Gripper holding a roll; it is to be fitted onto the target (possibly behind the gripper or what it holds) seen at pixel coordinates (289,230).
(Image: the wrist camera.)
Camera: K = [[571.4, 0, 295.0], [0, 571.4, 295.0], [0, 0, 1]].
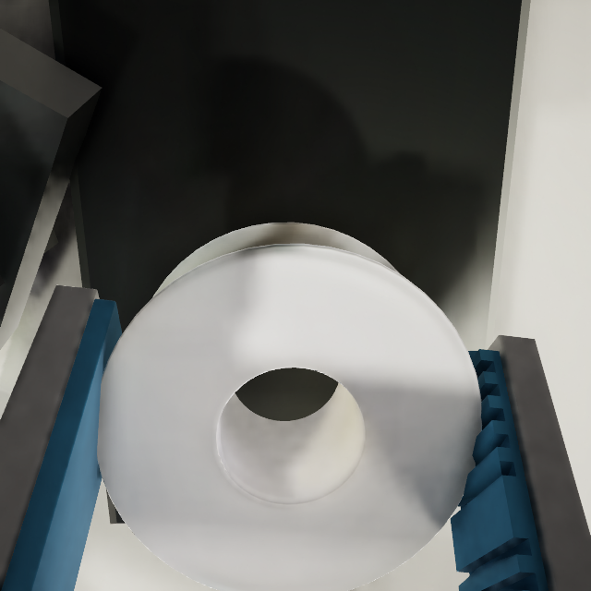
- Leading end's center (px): (285,369)
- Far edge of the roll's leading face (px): (288,500)
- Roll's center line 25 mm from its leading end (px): (290,428)
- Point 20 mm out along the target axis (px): (289,256)
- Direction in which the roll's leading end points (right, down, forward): [-0.05, -0.24, 0.97]
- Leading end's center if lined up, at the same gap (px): (290,270)
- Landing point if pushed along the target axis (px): (284,312)
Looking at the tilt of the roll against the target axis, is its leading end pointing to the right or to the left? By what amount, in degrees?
Left, 2 deg
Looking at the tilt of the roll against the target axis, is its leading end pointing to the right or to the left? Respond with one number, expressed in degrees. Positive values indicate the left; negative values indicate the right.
+2
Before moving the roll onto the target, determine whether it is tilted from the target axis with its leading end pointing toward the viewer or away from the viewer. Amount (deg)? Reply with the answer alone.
Away, 8 deg
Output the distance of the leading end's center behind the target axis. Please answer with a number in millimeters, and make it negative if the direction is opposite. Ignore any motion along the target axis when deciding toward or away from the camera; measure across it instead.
+20.6
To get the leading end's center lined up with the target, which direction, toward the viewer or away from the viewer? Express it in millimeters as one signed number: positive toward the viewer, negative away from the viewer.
+20.6
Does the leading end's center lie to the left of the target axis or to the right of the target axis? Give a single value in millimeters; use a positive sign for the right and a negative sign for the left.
-1.3
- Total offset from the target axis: 20.6 mm
